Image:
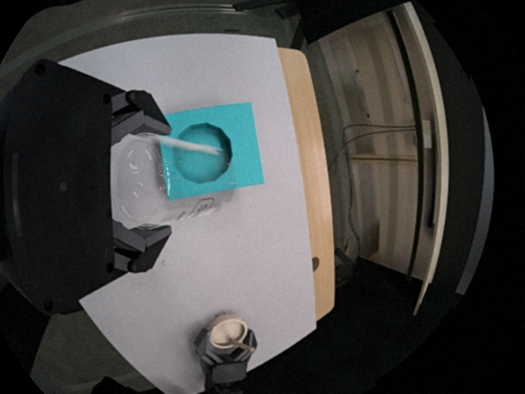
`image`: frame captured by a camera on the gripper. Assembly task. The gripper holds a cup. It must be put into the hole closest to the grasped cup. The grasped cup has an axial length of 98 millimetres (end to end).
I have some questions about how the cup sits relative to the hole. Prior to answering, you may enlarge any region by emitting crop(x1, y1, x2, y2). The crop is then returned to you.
crop(80, 60, 310, 290)
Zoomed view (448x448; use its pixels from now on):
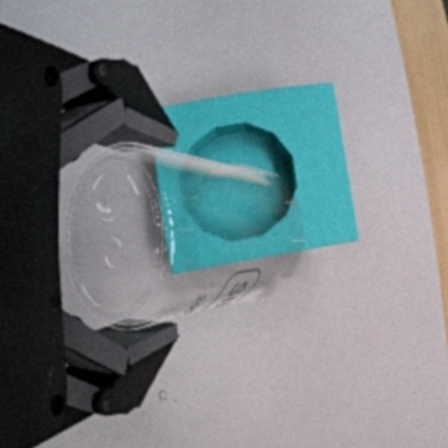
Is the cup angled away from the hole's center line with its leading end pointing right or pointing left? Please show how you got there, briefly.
Leading end at [245, 234]
50 mm back along its center line: [186, 234]
If it were straight, that would be at [240, 232]
The difference has a component of 55.2 px left
At about 2.16 px/mm, that's 55.2 / 2.16 = 25.6 mm
Its rear end leans asin(25.6 / 50) = 31° that way, so its leading end points right
Answer: Right
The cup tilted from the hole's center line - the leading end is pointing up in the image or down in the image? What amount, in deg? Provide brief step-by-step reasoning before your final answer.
Leading end at [245, 234]
50 mm back along its center line: [186, 234]
If it were straight, that would be at [240, 232]
The difference has a component of 1.7 px down in the image
At about 2.22 px/mm, that's 1.7 / 2.22 = 0.8 mm
Its rear end leans asin(0.8 / 50) = 1° that way, so its leading end points up in the image
Answer: Up, 1 degree
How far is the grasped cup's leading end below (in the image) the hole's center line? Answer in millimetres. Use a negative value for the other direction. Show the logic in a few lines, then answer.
Leading end at [245, 234], hole at [237, 180]
Gap along the axis ≈ 25.3 mm
Pushed straight in, it lands at [247, 234]
Its miss has a component of 54.8 px down in the image
Scale that way ≈ 1.58 px/mm
Offset = 54.8 / 1.58 = 34.7 mm
Answer: 34.7
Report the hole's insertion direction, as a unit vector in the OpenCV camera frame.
[-0.23, -0.06, 0.97]
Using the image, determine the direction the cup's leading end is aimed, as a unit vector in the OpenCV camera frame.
[0.30, -0.08, 0.95]
